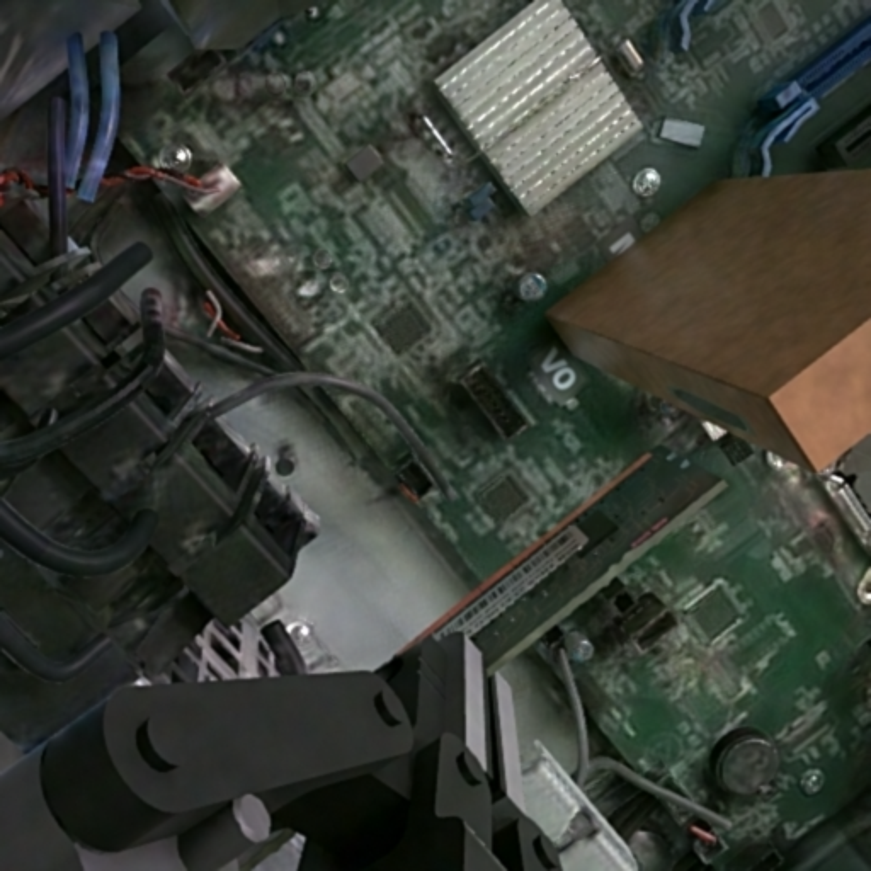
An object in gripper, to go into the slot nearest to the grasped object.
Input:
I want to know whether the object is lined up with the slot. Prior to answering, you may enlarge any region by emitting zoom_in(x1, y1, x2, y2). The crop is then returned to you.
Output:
zoom_in(351, 260, 871, 780)
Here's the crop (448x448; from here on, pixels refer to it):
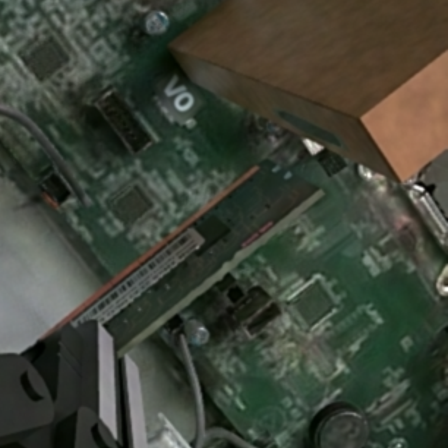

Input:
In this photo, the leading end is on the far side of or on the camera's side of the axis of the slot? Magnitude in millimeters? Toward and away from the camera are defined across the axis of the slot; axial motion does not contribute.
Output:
Far side, 1.9 mm

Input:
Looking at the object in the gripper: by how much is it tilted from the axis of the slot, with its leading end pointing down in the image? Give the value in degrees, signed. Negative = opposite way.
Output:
-1
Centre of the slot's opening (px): (306, 126)
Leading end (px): (293, 174)
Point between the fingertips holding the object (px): (76, 381)
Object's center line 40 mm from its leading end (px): (154, 286)
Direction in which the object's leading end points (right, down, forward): [0.78, -0.63, -0.01]
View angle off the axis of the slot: 78 degrees
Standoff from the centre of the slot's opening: 8.7 mm
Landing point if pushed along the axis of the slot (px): (323, 150)
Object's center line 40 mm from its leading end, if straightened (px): (152, 283)
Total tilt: 1 degree
